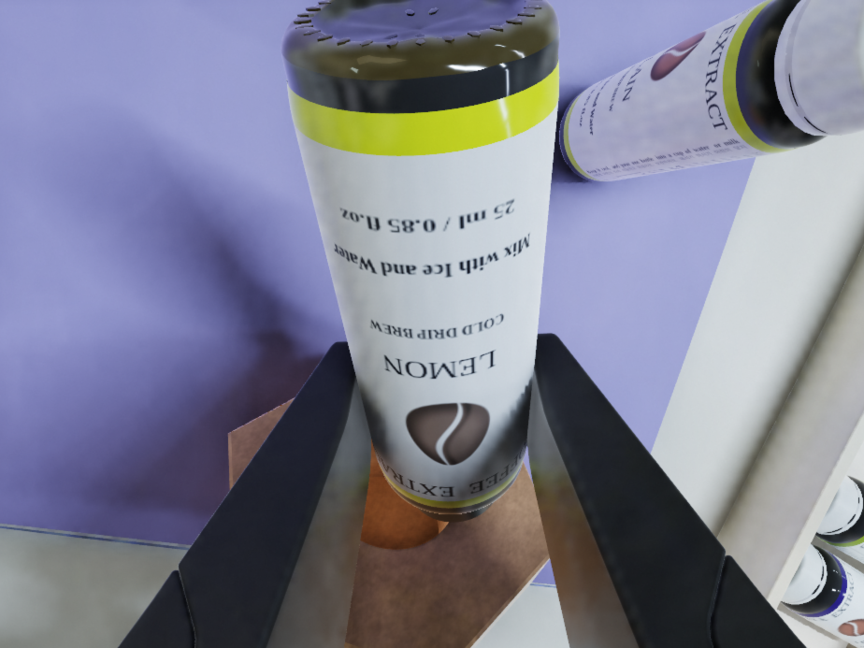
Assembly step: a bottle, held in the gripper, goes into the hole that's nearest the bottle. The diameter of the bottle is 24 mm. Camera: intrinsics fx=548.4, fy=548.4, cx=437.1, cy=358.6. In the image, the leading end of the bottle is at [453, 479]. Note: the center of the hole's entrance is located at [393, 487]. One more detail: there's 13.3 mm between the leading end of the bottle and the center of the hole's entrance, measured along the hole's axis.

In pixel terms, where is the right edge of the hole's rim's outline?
[454, 509]
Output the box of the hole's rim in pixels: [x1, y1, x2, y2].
[327, 434, 456, 549]
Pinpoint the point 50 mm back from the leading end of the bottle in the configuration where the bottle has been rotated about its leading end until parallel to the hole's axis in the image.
[557, 230]
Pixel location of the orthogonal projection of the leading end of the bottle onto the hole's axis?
[404, 447]
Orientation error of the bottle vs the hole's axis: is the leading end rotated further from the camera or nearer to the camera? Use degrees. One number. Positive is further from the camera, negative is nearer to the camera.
4.5
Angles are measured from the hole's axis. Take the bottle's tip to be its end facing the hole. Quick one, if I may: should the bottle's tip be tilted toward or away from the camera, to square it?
Toward
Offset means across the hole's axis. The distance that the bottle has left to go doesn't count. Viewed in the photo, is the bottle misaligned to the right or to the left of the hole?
Right
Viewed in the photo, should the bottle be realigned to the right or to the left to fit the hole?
Left
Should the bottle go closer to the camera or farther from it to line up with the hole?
Farther
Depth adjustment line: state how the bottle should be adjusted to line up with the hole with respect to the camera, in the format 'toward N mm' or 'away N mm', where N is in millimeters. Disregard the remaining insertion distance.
away 2.9 mm
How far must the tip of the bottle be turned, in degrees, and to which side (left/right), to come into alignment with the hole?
14.9 degrees, left
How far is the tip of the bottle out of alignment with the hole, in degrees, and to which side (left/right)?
14.9 degrees, right
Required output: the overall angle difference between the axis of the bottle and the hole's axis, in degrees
15.5 degrees
